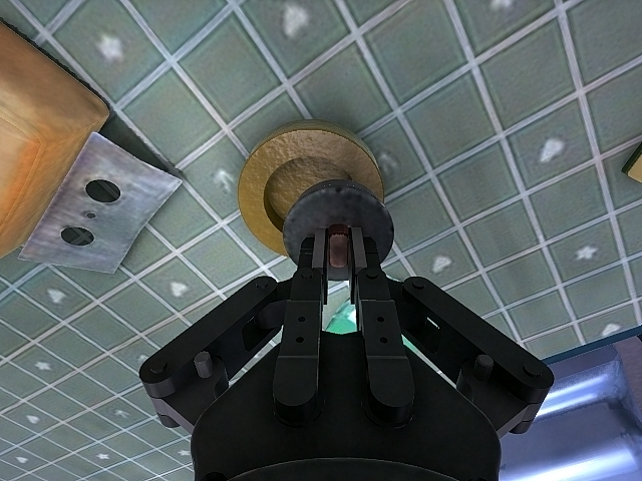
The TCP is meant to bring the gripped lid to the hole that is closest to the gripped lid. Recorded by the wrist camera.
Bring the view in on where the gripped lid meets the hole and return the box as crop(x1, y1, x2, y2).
crop(190, 90, 430, 330)
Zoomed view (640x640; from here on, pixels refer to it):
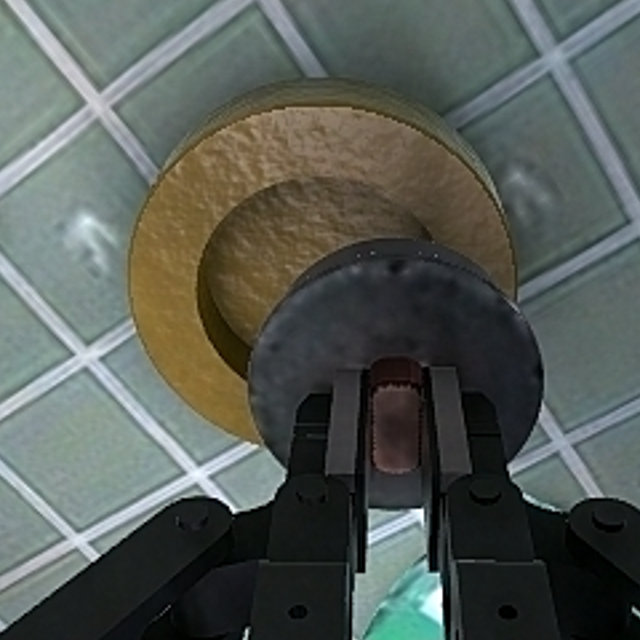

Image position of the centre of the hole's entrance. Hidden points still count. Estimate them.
(322, 299)

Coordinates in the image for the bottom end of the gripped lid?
(393, 354)

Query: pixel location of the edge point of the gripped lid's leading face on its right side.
(518, 356)

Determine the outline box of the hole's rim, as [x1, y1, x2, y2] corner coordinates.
[196, 177, 448, 405]

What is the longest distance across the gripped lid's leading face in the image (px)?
250

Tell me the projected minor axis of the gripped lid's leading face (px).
219

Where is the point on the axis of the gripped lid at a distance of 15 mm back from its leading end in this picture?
(394, 390)

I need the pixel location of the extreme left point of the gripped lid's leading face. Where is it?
(268, 351)

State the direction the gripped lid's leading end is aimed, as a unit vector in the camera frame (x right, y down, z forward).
[0.02, -0.54, 0.84]

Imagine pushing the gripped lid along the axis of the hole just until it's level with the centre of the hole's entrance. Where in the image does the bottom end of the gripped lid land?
(390, 298)

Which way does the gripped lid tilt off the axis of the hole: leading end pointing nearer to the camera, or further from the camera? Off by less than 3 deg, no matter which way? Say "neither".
neither

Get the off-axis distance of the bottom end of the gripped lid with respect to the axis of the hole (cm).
1.7
